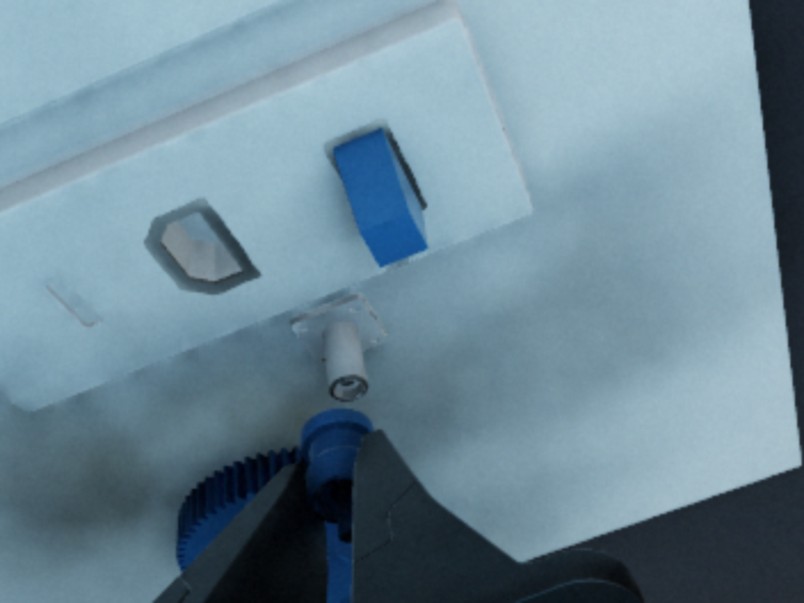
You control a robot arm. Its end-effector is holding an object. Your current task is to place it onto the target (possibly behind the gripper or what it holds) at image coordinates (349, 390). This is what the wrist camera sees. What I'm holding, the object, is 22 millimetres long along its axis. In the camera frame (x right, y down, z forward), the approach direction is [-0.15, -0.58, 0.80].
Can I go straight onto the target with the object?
Not yet. Swing the object's back end 8 degrees to the far side, pivoting on its leading end. Move the object 3.7 mm right and 3.7 mm to the far side. Then guide it straight on.
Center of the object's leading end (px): (336, 433)
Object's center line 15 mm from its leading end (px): (344, 499)
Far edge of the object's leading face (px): (340, 458)
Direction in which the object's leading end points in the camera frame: [-0.12, -0.46, 0.88]
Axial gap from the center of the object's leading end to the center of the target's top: 11.9 mm
